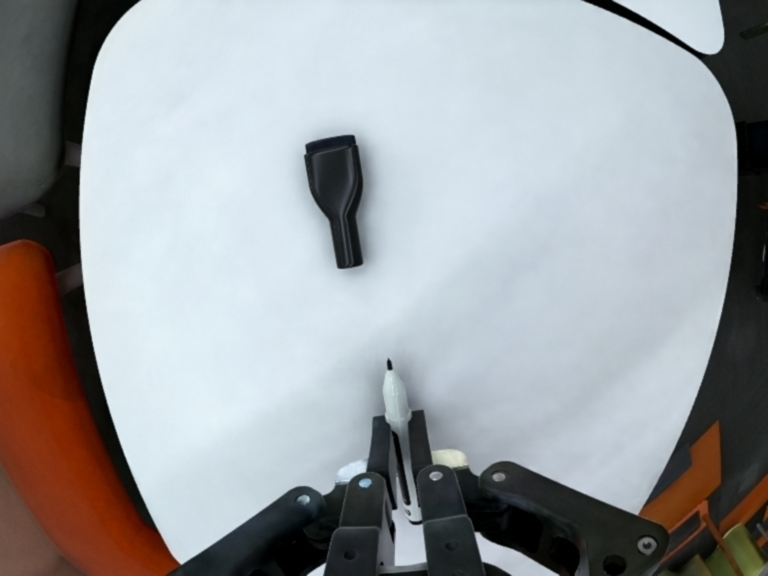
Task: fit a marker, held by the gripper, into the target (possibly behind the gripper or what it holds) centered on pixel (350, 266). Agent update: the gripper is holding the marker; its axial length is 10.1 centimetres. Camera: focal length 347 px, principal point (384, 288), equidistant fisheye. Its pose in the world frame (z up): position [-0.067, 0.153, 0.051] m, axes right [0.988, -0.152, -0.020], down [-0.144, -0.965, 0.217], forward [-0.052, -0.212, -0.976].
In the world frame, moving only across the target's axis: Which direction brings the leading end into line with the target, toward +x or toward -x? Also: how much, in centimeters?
0.9 cm -x

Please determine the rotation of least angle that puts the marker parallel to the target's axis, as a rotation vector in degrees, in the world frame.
[-4, 0, 0]

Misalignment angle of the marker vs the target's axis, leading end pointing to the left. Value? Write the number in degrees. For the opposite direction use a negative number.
1

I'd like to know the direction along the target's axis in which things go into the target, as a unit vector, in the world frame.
[0.00, 1.00, 0.01]

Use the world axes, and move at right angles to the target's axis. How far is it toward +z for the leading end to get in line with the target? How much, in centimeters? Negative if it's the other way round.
-1.0

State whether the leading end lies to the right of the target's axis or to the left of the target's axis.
right

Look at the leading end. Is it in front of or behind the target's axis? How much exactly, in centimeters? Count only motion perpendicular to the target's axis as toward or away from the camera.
Can't tell exactly from this view: somewhere between 1.5 cm in front and 0.4 cm in front. I'd look again from closer, or from another side.

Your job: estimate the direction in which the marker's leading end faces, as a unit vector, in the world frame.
[0.00, 1.00, 0.07]

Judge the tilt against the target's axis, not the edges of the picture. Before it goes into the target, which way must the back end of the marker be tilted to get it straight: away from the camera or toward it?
The back end must be tilted 4° toward the camera.

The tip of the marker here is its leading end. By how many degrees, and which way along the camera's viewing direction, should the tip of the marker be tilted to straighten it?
4° away from the camera

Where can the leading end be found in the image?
(388, 357)

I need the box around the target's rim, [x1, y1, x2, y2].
[339, 263, 361, 268]

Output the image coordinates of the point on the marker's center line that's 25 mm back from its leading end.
(397, 411)

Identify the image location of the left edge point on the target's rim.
(339, 268)

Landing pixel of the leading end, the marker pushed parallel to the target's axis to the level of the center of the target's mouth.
(373, 266)
